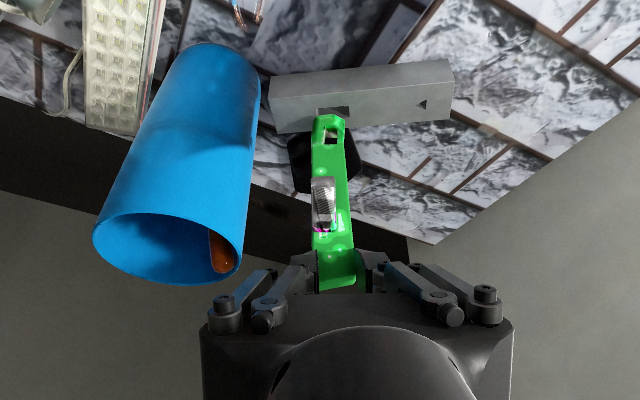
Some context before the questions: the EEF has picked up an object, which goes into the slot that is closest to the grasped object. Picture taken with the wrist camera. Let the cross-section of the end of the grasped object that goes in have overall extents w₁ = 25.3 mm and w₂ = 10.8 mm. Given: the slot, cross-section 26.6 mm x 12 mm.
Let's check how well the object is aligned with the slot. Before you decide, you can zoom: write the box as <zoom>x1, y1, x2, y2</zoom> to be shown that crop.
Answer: <zoom>250, 90, 380, 220</zoom>
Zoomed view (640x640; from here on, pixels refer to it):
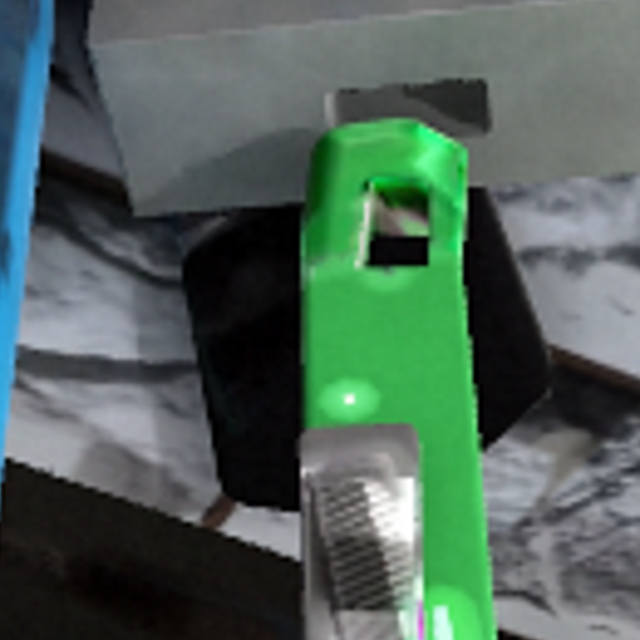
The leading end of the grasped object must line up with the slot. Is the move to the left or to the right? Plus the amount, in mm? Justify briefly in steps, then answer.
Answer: Leading end at [384, 141], slot at [408, 113]
Gap along the axis ≈ 6.8 mm
Pushed straight in, it lands at [385, 114]
Its miss has a component of 23.4 px to the left
Scale that way ≈ 6.12 px/mm
Offset = 23.4 / 6.12 = 3.8 mm
So: right, 3.8 mm
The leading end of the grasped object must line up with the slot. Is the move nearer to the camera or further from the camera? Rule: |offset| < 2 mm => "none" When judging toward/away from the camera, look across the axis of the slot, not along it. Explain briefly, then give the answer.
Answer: Leading end at [384, 141], slot at [408, 113]
Gap along the axis ≈ 6.8 mm
Pushed straight in, it lands at [385, 114]
Its miss has a component of 0.6 px further from the camera
Scale that way ≈ 4.83 px/mm
Offset = 0.6 / 4.83 = 0.1 mm
So: none
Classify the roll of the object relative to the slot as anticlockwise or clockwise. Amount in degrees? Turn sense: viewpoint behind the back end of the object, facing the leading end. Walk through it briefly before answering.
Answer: Across its leading end, its midline runs from [347, 141] to [422, 141]
Matched to the slot, that would run from [347, 145] to [422, 137]
So it's rolled about 6° clockwise
So: clockwise, 6°
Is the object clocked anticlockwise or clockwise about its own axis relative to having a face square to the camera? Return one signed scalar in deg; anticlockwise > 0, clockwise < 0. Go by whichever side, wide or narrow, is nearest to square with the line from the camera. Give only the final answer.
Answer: -1
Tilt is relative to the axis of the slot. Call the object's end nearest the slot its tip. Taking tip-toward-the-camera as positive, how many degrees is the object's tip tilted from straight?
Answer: -3 degrees
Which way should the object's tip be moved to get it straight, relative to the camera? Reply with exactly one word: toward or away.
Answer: toward
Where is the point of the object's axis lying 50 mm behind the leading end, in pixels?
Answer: [387, 352]
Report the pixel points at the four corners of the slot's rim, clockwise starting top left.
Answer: [322, 91], [487, 76], [492, 134], [332, 148]
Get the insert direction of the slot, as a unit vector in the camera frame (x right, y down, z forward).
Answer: [0.01, -0.78, 0.62]
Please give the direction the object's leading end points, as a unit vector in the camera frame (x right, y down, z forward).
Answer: [0.01, -0.75, 0.67]
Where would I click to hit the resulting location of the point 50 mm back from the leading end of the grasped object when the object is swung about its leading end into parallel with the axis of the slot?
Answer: [384, 367]
